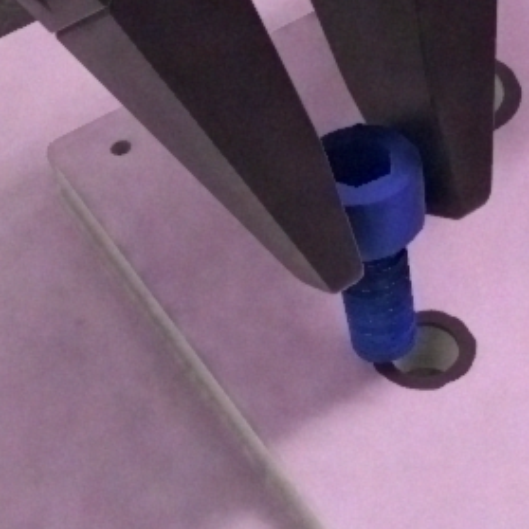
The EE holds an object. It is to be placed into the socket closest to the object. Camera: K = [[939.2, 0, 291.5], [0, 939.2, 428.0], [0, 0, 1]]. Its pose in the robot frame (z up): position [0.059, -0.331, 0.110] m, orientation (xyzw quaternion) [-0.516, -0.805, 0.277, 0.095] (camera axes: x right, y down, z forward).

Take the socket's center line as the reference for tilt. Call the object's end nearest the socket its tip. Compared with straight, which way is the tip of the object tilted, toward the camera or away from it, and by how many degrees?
Toward the camera, 3°
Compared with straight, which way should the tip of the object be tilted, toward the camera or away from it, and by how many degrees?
Away from the camera, 3°
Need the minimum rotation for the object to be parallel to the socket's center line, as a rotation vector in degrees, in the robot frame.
[-3, 2, 0]
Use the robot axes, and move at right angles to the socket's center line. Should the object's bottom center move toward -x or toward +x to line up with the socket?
-x
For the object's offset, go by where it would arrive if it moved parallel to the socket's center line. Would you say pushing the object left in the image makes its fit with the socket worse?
Yes
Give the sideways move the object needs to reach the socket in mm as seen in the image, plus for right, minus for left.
+4.9 mm
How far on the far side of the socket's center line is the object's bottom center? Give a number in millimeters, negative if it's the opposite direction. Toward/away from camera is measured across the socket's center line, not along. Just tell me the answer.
0.9
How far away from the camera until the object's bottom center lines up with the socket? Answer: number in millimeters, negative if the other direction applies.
-0.9
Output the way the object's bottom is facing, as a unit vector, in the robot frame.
[0.03, 0.05, -1.00]
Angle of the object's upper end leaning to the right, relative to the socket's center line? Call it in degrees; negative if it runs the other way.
-2
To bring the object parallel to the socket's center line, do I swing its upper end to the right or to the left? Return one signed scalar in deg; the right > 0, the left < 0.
2
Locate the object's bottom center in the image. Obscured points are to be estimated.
[384, 340]
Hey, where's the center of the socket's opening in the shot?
[423, 348]
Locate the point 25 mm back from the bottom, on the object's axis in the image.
[365, 184]
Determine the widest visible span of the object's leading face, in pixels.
66 px
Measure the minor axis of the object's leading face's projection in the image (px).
49 px
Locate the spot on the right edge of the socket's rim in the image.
[459, 346]
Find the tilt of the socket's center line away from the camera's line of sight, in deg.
38 deg
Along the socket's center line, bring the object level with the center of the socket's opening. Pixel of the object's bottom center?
[384, 345]
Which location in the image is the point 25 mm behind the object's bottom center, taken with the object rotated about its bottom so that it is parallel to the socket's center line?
[372, 191]
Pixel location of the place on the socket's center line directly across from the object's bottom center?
[423, 343]
